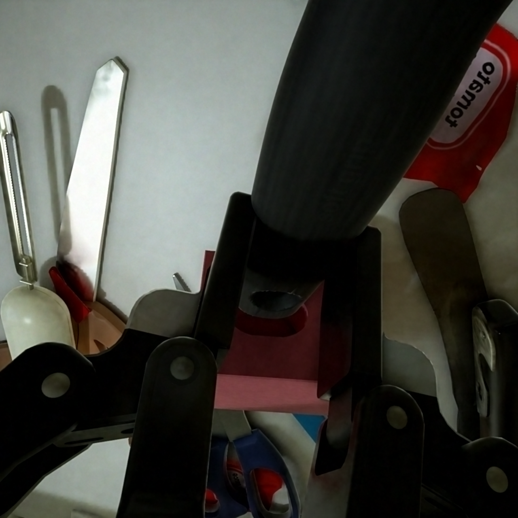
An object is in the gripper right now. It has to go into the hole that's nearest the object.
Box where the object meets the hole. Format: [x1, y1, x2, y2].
[80, 120, 370, 410]
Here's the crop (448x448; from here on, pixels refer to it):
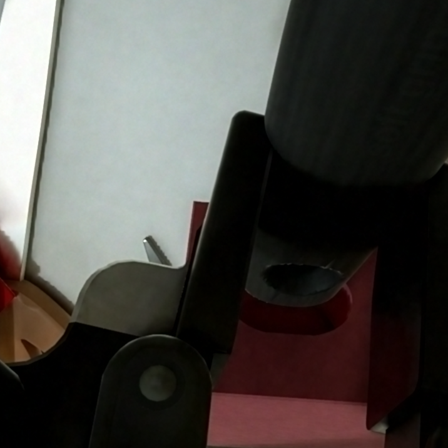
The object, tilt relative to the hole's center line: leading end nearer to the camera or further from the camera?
Nearer
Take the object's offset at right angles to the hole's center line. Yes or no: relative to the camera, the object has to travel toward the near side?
Yes
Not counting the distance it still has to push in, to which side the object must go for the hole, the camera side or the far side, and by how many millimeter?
To the camera side, 2.2 mm.
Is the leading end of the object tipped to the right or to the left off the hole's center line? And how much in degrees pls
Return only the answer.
5.6° left
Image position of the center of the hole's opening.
(290, 297)
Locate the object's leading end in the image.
(286, 285)
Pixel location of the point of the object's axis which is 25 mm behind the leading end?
(315, 221)
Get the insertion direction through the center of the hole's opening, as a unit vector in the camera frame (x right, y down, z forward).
[-0.09, 0.52, 0.85]
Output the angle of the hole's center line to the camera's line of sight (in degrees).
24.8
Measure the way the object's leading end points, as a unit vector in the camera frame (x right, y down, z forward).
[-0.19, 0.54, 0.82]
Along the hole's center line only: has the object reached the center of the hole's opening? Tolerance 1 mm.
Yes
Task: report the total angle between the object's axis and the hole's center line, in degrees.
6.6
